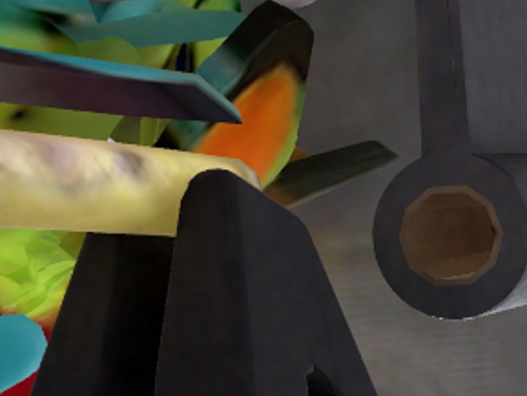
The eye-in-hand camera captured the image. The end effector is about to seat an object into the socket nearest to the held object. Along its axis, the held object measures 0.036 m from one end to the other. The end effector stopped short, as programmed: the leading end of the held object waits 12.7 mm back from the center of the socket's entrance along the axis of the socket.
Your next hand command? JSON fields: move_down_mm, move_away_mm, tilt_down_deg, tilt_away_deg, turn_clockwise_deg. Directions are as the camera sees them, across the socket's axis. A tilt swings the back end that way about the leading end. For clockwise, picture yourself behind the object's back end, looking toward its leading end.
{"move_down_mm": 4.3, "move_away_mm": -12.0, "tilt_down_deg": 5, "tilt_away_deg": -7, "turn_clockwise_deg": 0}
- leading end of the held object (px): (243, 200)
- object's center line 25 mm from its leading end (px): (22, 181)
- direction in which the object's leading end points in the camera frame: [0.60, 0.03, 0.80]
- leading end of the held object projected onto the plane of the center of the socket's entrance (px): (313, 196)
